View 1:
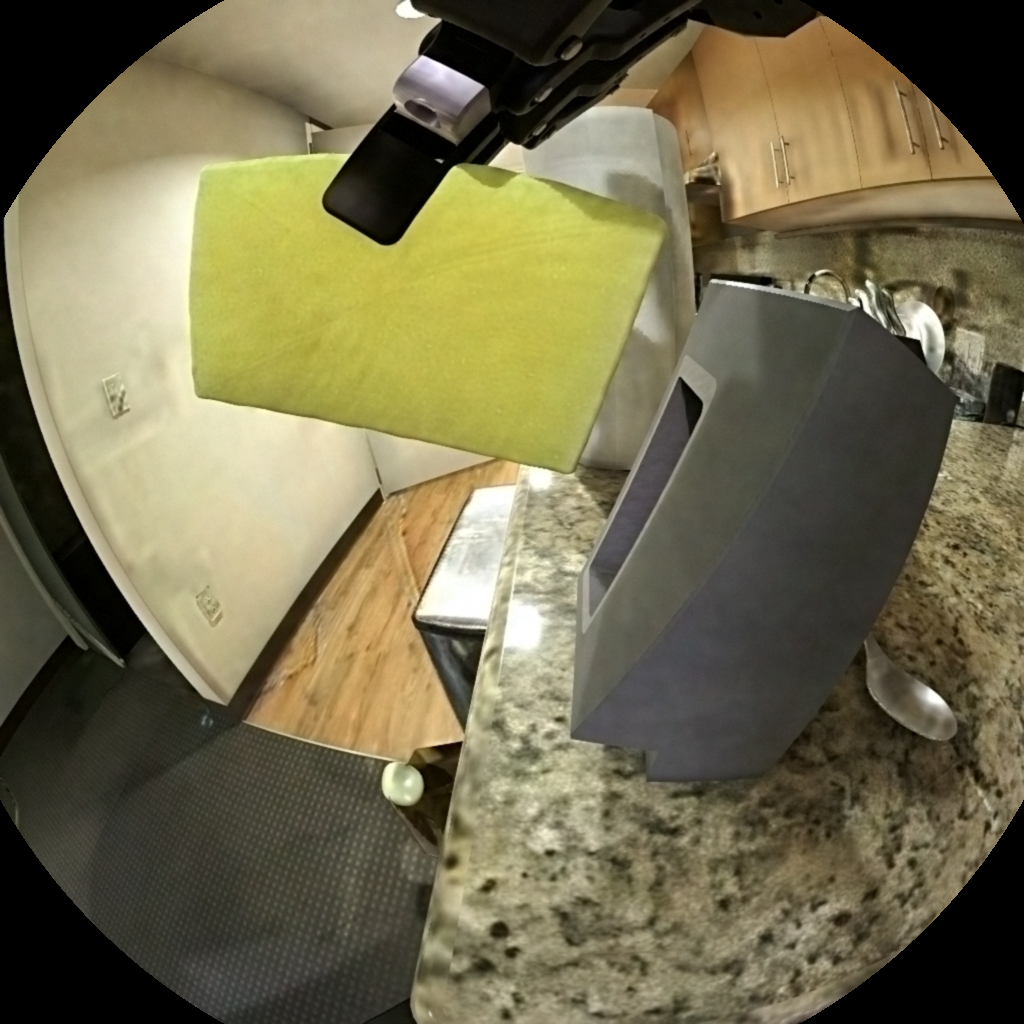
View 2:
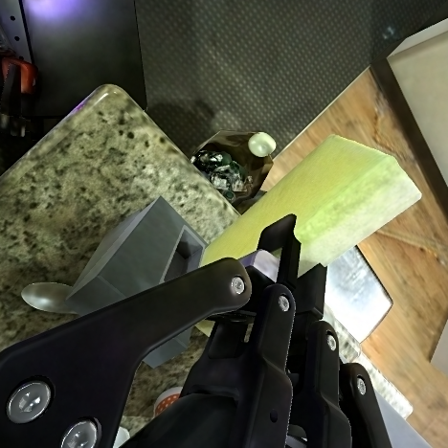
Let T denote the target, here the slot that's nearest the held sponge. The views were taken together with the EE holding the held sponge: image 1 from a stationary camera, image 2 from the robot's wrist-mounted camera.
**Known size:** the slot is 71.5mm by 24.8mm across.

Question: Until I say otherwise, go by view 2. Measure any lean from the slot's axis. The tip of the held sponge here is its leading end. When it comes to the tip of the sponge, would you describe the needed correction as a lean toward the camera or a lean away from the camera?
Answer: Toward

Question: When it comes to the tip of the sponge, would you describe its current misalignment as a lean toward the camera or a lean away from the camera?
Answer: Away

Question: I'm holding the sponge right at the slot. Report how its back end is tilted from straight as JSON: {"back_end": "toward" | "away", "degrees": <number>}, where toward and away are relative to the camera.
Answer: {"back_end": "toward", "degrees": 3}

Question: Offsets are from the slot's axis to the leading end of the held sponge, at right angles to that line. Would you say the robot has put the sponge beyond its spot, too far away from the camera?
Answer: No

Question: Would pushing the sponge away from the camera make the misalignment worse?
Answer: No

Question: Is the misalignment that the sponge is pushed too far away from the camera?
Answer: No

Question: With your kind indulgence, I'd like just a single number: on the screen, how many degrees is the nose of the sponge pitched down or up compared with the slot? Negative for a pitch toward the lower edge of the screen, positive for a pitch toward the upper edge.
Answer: -6°

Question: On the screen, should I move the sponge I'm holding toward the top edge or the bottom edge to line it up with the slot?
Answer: top

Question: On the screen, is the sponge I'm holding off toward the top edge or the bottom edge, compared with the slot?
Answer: bottom

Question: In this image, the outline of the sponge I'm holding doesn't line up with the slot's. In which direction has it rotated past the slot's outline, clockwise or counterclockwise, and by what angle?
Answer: Clockwise, 2°.

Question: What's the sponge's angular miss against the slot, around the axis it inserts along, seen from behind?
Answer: 2 degrees clockwise
